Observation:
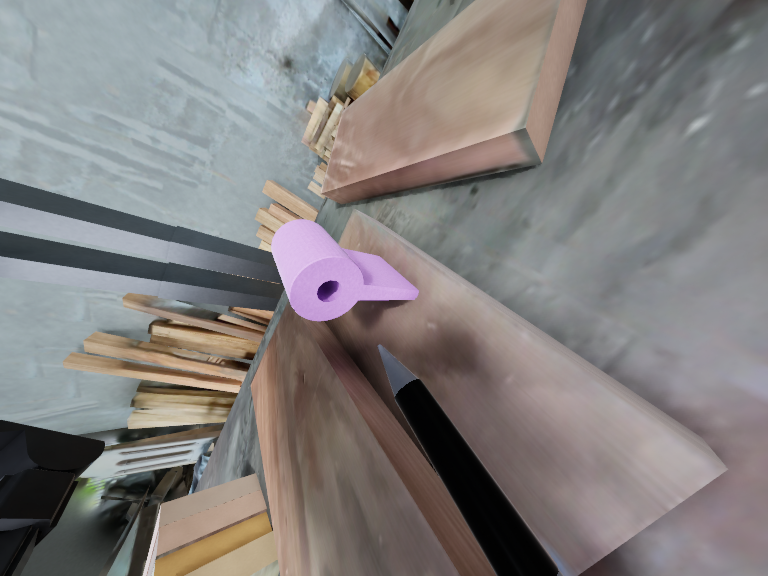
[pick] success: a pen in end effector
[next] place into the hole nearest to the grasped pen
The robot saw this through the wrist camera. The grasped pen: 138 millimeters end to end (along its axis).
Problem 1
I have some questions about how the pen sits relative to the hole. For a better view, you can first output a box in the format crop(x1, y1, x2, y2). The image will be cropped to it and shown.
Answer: crop(280, 250, 490, 460)
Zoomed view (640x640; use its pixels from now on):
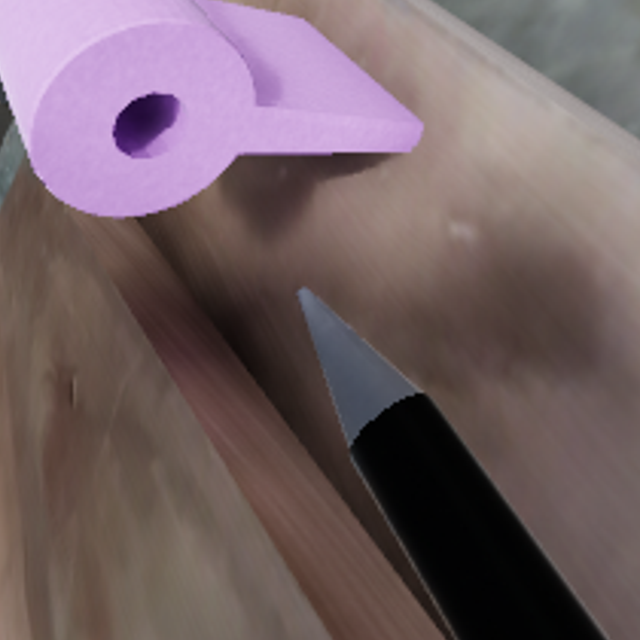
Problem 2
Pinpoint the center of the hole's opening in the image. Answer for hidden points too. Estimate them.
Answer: [151, 126]
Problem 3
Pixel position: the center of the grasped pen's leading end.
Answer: [302, 291]
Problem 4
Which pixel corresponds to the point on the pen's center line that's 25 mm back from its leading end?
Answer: [487, 575]
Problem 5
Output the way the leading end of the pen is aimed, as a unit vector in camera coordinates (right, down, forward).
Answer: [-0.49, -0.56, 0.66]
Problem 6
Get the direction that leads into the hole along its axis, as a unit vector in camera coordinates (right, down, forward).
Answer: [-0.50, -0.52, 0.69]
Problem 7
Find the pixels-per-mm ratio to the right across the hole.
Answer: 8.9
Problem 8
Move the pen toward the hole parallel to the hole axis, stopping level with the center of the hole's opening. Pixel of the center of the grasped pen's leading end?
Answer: [185, 122]
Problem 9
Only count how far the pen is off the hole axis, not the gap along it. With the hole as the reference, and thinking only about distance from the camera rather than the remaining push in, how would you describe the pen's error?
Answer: Further from the camera than the target
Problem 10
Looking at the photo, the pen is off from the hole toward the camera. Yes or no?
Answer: No
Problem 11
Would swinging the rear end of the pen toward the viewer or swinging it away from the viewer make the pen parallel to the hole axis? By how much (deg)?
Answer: toward, 2.7°
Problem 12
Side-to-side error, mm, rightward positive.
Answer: 3 mm
